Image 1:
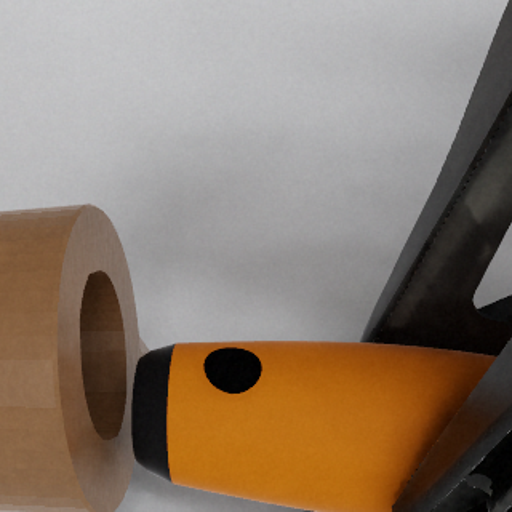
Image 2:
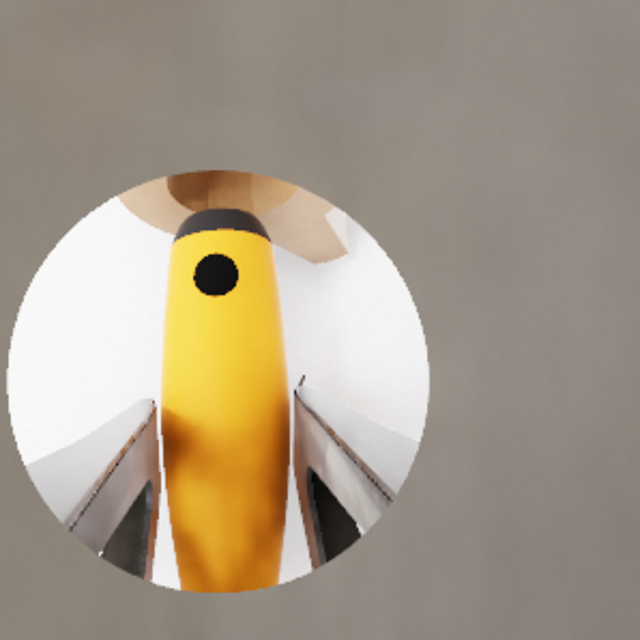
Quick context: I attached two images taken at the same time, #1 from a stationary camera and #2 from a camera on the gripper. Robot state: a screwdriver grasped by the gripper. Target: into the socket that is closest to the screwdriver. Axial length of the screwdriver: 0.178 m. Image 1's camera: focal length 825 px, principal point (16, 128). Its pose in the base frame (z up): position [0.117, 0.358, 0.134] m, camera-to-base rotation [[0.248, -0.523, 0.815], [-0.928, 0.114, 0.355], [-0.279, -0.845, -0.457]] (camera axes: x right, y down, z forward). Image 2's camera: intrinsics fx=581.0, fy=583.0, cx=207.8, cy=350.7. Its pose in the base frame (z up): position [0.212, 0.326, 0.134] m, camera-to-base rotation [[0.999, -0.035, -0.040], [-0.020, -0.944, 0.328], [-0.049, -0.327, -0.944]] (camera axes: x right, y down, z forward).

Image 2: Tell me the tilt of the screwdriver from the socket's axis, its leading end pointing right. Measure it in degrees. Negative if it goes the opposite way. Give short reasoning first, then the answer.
Leading end at (220, 224)
50 mm back along its center line: (226, 459)
If it were straight, that would be at (227, 456)
The difference has a component of 2.1 px left
At about 5.17 px/mm, that's 2.1 / 5.17 = 0.4 mm
Its rear end leans asin(0.4 / 50) = 0° that way
Final answer: 0

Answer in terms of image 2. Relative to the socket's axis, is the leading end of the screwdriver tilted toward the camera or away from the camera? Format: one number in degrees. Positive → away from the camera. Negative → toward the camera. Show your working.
If it were straight, the screwdriver would be seen about 59° from end-on
It's seen about 65° from end-on
Its rear end leans 65 - 59 = 6° away from the camera, so its leading end points toward the camera
Final answer: -6

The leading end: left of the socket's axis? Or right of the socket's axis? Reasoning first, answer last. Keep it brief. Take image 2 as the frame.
Leading end at (220, 224), socket at (234, 181)
Gap along the axis ≈ 4.0 mm
Pushed straight in, it lands at (220, 209)
Its miss has a component of 14.7 px left
Scale that way ≈ 4.73 px/mm
Offset = 14.7 / 4.73 = 3.1 mm
Final answer: Left

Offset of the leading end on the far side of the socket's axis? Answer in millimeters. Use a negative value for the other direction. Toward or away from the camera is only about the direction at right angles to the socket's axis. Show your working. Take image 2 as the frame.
Image 2: leading end at (220, 224), socket at (234, 181)
Image 1: leading end at (138, 408), socket at (105, 353)
Let g be the gap along the axis, d the offset away from image 2's camera, and s the offset to the right in image 2
s ≈ -3.1 mm
In image 2 it looks 9.0 mm out along the axis: 0.82 g + 0.58 d + 0.01 s = 9.0
In image 1 it looks 9.1 mm across the axis (down is positive): 0.7 d - 0.72 s = 9.1
Solving: g = 4.1 mm, d = 9.8 mm
Final answer: 9.8
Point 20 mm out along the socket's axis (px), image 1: (225, 351)
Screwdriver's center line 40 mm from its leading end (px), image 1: (396, 430)
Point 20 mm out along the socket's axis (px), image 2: (237, 269)
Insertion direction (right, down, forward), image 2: [-0.02, -0.94, 0.33]
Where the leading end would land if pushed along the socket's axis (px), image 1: (115, 408)

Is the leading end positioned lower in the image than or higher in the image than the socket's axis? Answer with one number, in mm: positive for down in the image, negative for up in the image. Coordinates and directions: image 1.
9.0
